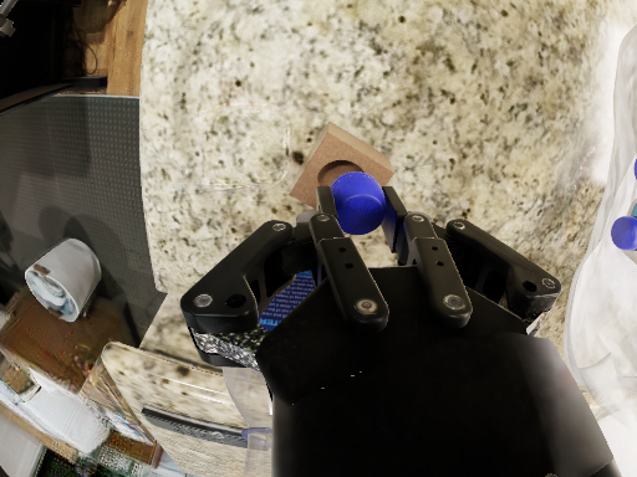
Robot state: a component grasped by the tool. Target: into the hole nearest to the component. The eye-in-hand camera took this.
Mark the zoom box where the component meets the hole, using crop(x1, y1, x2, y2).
crop(280, 110, 410, 240)
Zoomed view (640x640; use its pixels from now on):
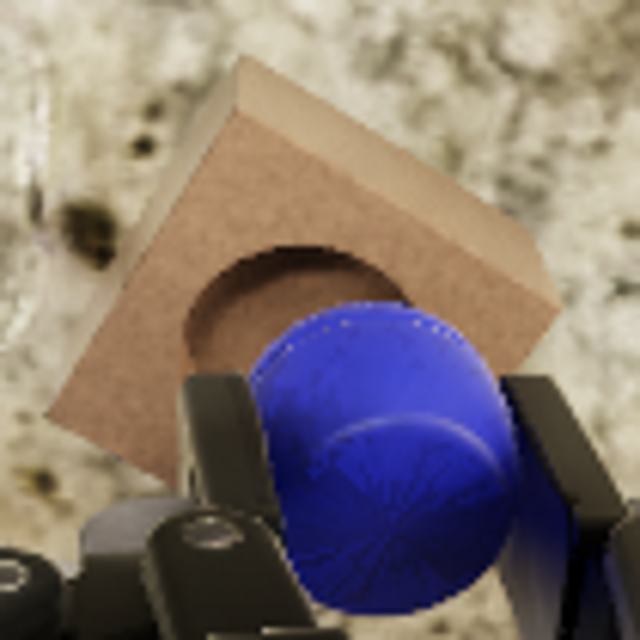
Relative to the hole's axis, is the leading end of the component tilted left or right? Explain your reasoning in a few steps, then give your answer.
Leading end at (363, 410)
20 mm back along its center line: (387, 507)
If it were straight, that would be at (372, 493)
The difference has a component of 14.8 px right
At about 9.4 px/mm, that's 14.8 / 9.4 = 1.6 mm
Its back end leans asin(1.6 / 20) = 5° that way, so its leading end points left
Answer: Left
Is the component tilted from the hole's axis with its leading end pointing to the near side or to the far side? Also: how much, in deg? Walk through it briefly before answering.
Leading end at (363, 410)
20 mm back along its center line: (387, 507)
If it were straight, that would be at (372, 493)
The difference has a component of 15.2 px to the far side
At about 8.29 px/mm, that's 15.2 / 8.29 = 1.8 mm
Its back end leans asin(1.8 / 20) = 5° that way, so its leading end points to the near side
Answer: 5 degrees to the near side
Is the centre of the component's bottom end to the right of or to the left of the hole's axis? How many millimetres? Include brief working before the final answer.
Leading end at (363, 410), hole at (302, 363)
Gap along the axis ≈ 18.4 mm
Pushed straight in, it lands at (357, 347)
Its miss has a component of 56.1 px right
Scale that way ≈ 7.79 px/mm
Offset = 56.1 / 7.79 = 7.2 mm
Answer: 7.2 mm right
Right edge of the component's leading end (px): (488, 398)
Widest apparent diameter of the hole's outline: 250 px
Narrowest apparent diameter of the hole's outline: 229 px
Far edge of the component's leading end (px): (368, 514)
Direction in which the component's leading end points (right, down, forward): [-0.03, -0.63, 0.78]
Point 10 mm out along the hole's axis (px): (302, 397)
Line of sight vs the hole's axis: 24 degrees
